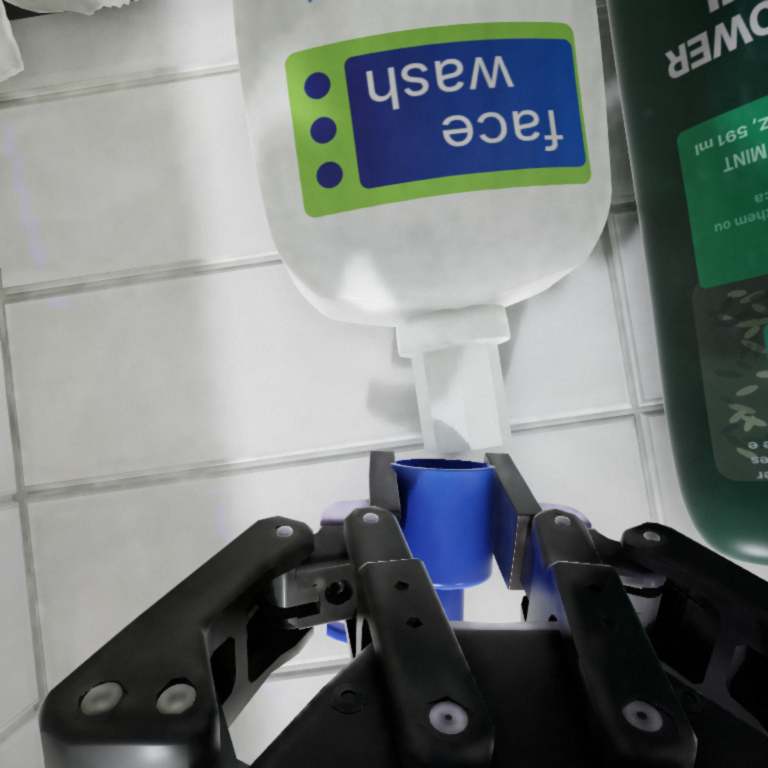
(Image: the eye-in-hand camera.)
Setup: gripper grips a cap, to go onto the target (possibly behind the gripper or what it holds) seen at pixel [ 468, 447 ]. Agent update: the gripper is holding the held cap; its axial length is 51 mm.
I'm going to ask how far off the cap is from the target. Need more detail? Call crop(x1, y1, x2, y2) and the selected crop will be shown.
crop(310, 390, 550, 630)
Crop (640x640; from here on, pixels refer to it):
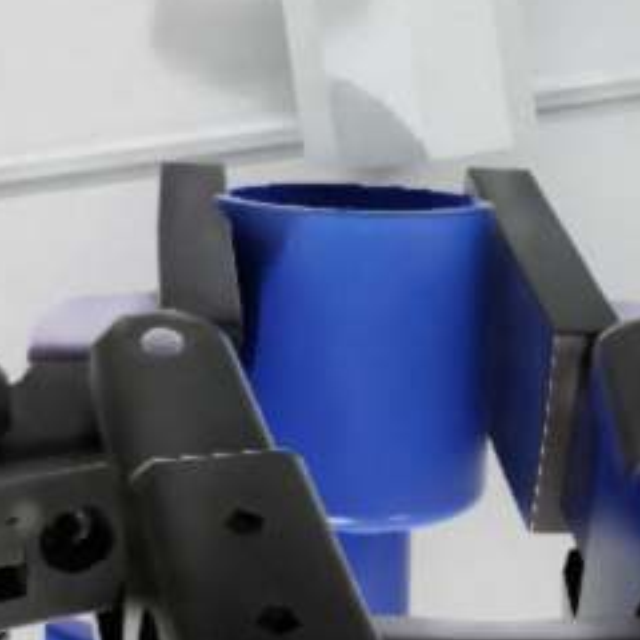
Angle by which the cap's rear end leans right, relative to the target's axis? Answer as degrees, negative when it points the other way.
-10
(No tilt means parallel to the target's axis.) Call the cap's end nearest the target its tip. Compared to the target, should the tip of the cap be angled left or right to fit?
Left.
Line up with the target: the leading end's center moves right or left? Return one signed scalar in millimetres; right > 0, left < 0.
8.2
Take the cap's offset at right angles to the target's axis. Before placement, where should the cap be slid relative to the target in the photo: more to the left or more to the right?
It should be slid more to the right.
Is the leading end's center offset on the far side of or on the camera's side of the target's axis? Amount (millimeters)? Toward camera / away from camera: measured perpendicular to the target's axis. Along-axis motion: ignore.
Can't tell exactly from this view: somewhere between 16.0 mm to the camera's side and 0.0 mm. A closer look or another angle would help.
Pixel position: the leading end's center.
[351, 196]
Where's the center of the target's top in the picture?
[422, 152]
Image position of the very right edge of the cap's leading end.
[497, 201]
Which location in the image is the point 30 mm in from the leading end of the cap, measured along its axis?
[345, 480]
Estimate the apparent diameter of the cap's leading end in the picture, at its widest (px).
283 px
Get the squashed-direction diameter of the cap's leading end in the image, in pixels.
30 px
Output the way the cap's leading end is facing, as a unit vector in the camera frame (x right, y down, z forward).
[0.02, -1.00, 0.03]
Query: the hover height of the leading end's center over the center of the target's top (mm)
3.3 mm
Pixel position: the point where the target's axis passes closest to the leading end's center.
[427, 183]
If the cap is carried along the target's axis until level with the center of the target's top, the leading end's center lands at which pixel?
[347, 165]
